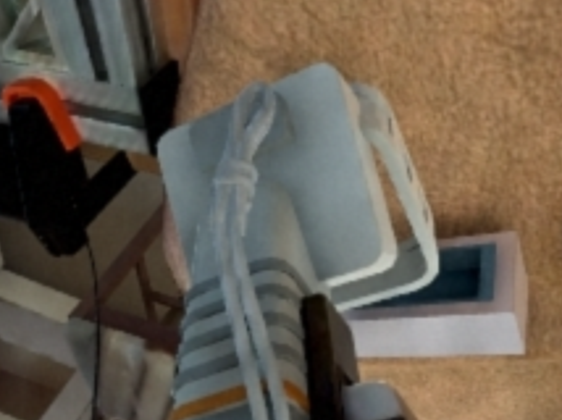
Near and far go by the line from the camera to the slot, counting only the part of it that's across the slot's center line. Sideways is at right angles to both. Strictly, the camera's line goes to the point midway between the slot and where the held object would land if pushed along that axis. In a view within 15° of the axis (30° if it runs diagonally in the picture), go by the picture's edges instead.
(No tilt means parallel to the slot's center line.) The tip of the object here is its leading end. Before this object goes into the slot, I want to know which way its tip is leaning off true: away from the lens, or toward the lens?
Toward the lens
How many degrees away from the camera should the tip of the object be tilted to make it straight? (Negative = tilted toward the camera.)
6.5°
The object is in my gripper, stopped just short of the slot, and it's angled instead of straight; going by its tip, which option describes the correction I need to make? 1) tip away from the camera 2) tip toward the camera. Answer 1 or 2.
1
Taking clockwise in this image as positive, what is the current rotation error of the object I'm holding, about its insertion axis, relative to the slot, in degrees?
-13.1°
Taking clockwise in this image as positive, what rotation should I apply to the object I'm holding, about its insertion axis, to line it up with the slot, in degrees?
+13.1°
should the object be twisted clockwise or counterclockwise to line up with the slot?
clockwise
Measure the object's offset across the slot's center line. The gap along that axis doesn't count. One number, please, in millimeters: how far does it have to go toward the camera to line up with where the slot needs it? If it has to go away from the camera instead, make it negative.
-12.5 mm
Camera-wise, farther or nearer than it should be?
Nearer
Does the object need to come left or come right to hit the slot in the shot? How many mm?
Right, 16.6 mm
